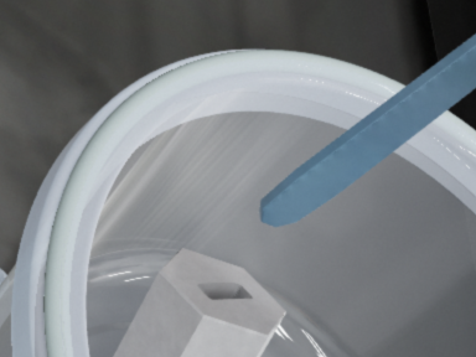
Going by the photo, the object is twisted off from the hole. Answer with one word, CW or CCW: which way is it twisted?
CW

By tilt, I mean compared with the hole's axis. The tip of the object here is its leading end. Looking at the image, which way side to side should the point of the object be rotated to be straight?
Right

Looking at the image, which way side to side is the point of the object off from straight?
Left

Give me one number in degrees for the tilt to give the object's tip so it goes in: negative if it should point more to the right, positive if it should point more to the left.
-19°

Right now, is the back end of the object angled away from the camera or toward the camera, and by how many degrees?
Toward the camera, 7 degrees

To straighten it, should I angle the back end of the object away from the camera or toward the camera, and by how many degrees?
Away from the camera, 7 degrees
